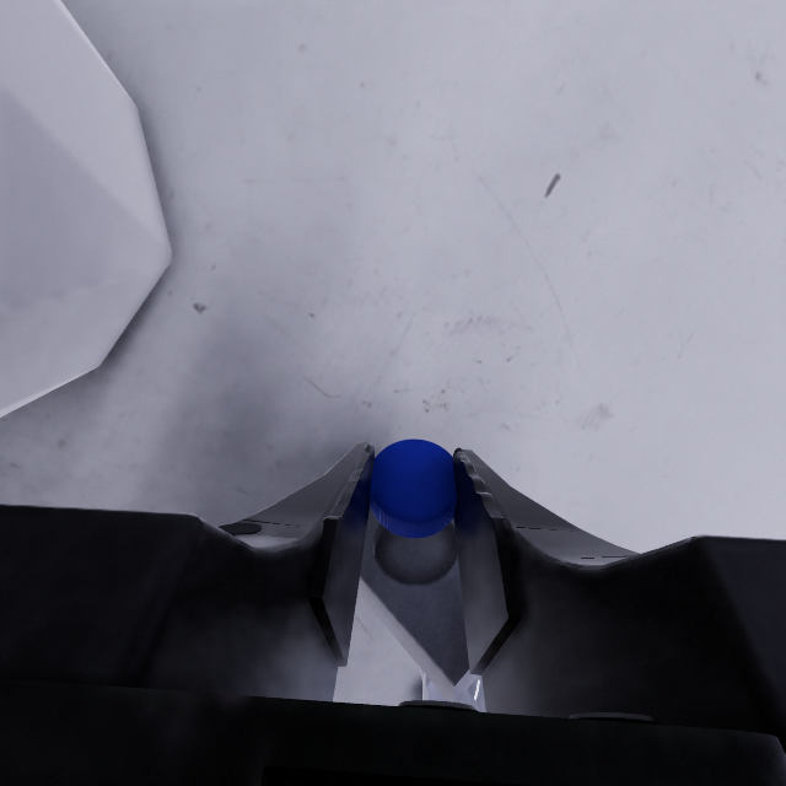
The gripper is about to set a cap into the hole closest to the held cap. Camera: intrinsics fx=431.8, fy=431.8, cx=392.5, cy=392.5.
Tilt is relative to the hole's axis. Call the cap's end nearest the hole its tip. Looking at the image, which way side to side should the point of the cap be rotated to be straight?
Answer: Right
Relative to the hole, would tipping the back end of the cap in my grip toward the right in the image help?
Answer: No
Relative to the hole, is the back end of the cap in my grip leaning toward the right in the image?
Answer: Yes
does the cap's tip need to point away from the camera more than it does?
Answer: no
